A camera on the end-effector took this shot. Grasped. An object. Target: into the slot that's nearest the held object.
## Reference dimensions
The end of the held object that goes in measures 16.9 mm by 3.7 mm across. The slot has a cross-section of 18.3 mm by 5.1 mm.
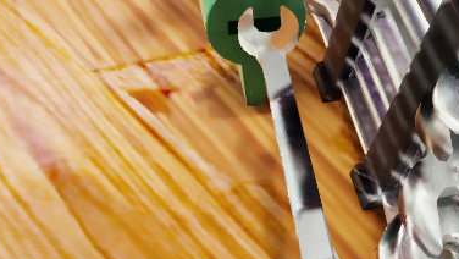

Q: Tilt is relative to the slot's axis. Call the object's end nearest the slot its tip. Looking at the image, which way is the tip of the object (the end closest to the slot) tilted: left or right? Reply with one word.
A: right
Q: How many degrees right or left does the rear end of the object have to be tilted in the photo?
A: 3.3° right.
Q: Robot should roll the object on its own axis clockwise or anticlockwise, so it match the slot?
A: clockwise
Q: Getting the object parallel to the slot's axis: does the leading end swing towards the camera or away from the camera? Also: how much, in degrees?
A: 0.8° away
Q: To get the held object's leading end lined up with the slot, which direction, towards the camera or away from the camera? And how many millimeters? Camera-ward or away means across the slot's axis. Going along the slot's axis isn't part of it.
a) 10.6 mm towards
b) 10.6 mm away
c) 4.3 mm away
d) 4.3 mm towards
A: b
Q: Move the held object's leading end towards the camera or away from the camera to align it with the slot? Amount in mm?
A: 10.6 mm away
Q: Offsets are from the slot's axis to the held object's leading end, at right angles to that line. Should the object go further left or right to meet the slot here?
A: left
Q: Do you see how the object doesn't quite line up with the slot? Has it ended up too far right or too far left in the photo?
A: It's ended up too far right.
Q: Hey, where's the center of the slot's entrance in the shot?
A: x=257, y=25
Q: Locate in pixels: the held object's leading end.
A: x=264, y=11
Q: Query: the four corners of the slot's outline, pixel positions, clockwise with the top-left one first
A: x=227, y=21, x=286, y=15, x=285, y=29, x=228, y=35
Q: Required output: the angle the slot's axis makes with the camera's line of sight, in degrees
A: 40.3
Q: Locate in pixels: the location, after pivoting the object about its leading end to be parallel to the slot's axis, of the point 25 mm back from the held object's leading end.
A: x=283, y=74
